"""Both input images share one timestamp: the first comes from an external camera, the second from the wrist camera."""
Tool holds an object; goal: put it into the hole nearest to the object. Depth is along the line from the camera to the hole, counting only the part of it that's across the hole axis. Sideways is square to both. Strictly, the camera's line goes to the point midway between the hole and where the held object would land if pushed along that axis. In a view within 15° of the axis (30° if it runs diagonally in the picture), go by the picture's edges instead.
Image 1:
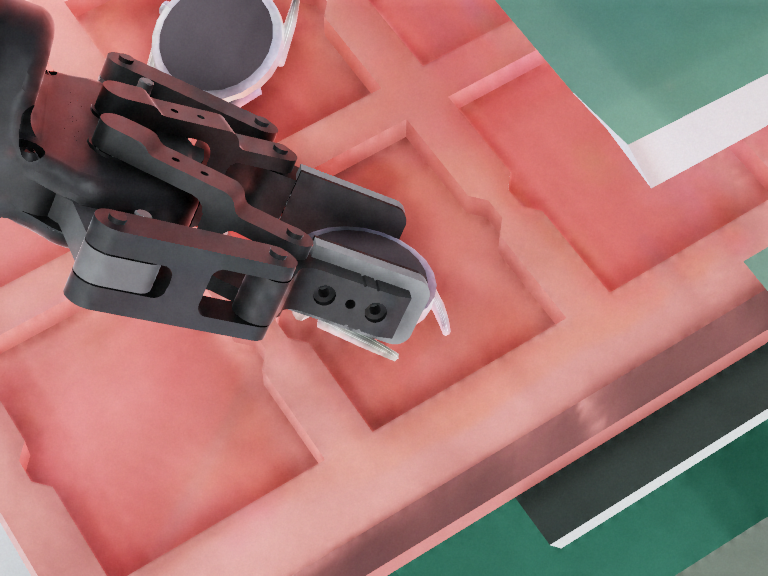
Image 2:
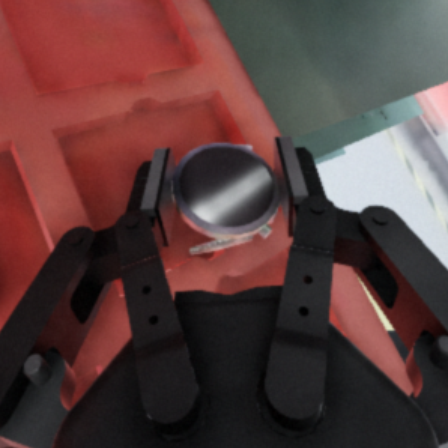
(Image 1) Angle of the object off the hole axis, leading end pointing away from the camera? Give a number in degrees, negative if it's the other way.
-21.2
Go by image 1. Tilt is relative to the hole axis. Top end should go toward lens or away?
toward
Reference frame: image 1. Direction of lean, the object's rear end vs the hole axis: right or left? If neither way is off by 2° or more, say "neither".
right
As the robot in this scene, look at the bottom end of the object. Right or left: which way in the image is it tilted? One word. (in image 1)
left
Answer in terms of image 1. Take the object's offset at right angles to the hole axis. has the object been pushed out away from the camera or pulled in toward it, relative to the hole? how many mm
pulled in toward the camera, 17.7 mm
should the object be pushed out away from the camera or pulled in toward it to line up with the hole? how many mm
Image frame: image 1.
pushed out away from the camera, 17.7 mm
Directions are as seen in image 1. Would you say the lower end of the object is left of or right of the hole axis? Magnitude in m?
left, 0.0105 m
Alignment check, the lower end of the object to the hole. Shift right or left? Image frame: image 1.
right
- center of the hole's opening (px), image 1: (390, 267)
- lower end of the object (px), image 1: (356, 297)
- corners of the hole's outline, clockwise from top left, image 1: (207, 223), (417, 112), (578, 312), (360, 439)
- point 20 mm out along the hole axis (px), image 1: (391, 234)
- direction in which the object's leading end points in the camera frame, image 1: [-0.20, 0.76, 0.61]
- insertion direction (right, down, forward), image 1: [-0.01, 0.50, 0.86]
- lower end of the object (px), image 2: (223, 196)
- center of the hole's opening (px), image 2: (178, 174)
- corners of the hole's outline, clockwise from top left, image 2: (46, 120), (215, 82), (285, 218), (124, 308)
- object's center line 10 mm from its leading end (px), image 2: (226, 184)
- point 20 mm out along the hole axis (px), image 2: (196, 158)
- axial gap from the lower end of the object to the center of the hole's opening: 0.0118 m
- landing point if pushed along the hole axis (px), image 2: (210, 203)
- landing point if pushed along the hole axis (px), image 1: (356, 315)
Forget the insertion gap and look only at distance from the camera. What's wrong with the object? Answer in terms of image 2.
Too far from the camera.
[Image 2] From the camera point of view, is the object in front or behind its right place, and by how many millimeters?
Behind, 5.4 mm
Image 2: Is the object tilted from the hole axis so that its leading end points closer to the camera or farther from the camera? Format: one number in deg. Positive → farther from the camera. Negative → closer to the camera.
7.4
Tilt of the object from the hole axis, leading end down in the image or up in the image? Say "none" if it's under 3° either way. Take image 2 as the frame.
down
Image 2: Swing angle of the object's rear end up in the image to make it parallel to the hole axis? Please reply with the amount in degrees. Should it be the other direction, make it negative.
-22.8
